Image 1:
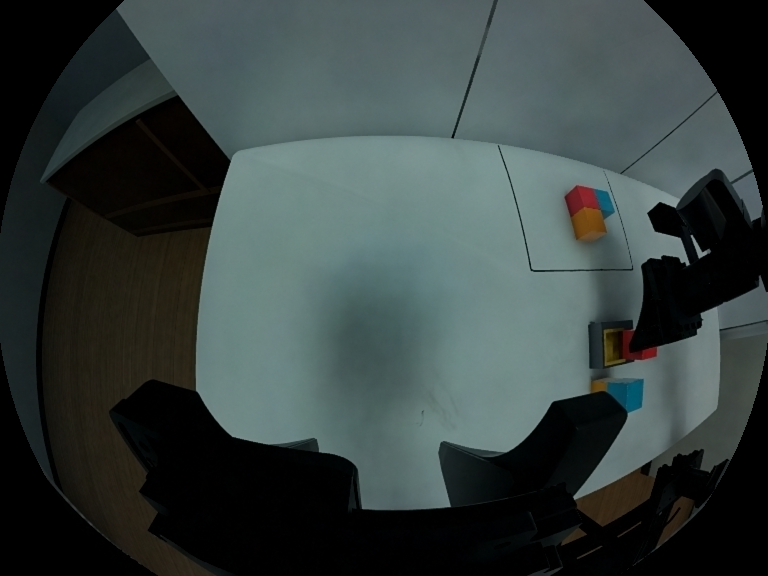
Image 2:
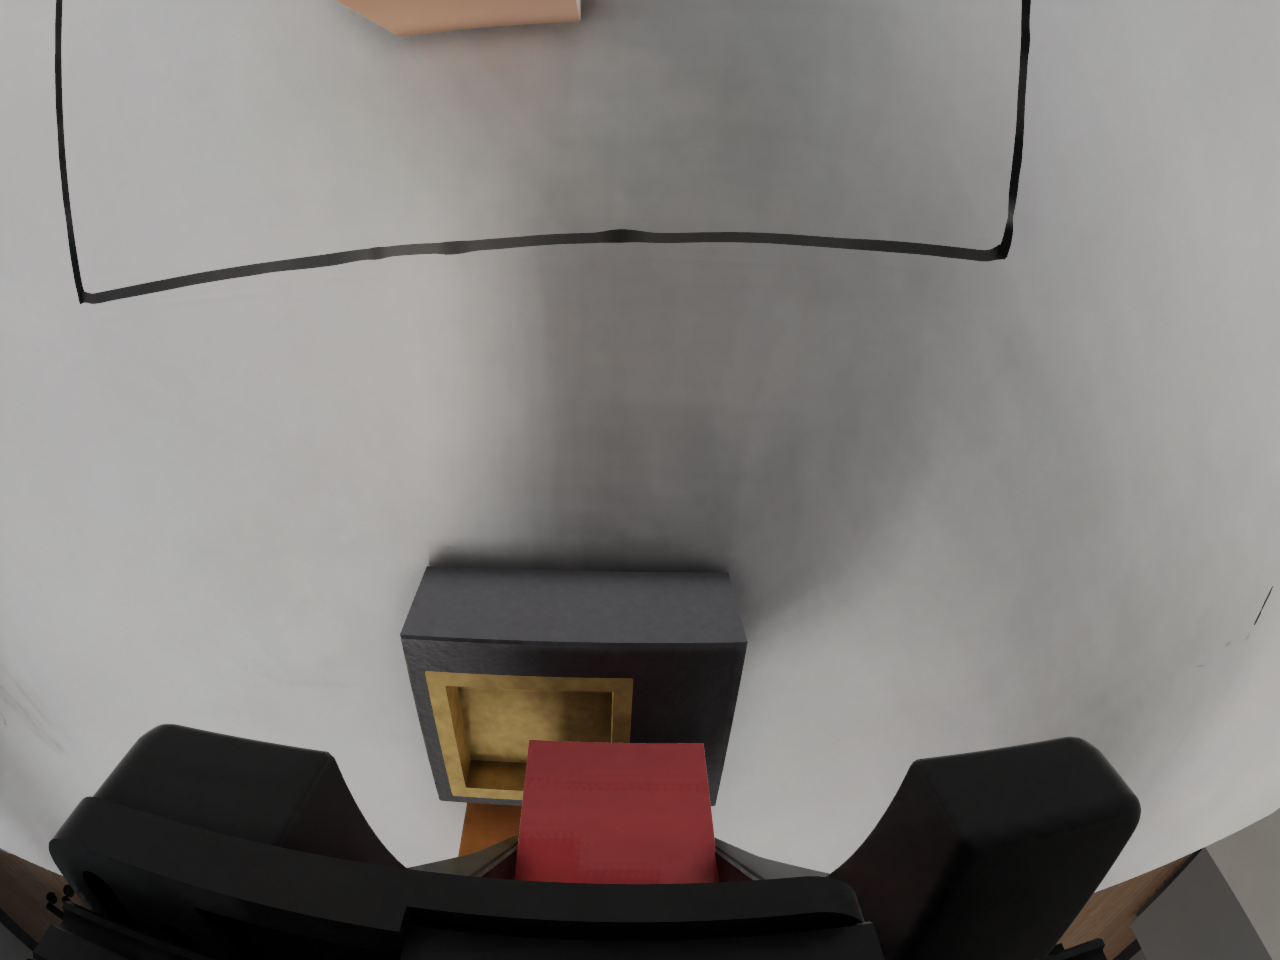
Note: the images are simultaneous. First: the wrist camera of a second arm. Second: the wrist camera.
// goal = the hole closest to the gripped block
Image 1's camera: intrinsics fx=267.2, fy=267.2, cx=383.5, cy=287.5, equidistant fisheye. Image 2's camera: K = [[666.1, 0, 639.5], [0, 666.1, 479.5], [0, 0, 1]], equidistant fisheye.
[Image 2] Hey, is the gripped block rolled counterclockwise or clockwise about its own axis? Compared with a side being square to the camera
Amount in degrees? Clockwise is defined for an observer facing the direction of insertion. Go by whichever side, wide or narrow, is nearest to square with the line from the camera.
clockwise, 1°

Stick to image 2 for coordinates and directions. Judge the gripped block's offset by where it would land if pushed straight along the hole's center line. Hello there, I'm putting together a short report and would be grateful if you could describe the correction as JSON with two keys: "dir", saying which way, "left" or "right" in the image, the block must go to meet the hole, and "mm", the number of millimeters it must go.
{"dir": "left", "mm": 21.3}

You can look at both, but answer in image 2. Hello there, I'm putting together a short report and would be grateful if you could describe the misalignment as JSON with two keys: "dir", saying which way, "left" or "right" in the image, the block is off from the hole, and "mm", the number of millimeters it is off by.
{"dir": "right", "mm": 21.3}

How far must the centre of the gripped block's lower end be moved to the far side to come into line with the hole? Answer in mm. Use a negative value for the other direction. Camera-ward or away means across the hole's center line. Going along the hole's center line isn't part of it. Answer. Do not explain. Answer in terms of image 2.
+1.9

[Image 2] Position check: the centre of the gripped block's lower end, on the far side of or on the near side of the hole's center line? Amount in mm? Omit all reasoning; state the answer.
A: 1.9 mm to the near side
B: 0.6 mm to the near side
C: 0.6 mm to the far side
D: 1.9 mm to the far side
A

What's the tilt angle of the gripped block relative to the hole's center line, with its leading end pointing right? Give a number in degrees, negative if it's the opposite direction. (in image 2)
+1

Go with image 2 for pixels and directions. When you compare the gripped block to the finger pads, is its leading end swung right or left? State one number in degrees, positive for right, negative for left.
0

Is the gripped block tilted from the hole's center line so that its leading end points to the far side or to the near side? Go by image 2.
near side

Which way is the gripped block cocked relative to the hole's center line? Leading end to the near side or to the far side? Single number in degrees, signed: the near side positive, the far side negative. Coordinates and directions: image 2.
+4
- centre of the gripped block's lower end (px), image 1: [630, 343]
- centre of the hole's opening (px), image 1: [615, 346]
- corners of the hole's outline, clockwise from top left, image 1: [605, 332], [622, 330], [623, 358], [606, 362]
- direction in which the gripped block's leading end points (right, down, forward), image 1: [0.02, 0.15, 0.99]
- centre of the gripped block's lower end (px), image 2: [614, 789]
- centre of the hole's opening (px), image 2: [533, 745]
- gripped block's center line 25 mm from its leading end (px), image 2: [614, 877]
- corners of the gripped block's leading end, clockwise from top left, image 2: [529, 739], [703, 742], [686, 827], [539, 825]
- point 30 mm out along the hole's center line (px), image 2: [524, 837]
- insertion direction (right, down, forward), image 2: [-0.04, -0.44, 0.90]
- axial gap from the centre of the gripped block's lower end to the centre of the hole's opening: 15.2 mm
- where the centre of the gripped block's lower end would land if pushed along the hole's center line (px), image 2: [613, 744]
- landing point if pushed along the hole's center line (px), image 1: [623, 344]

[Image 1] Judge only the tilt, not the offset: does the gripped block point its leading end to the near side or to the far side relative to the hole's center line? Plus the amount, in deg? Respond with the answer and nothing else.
far side, 1°
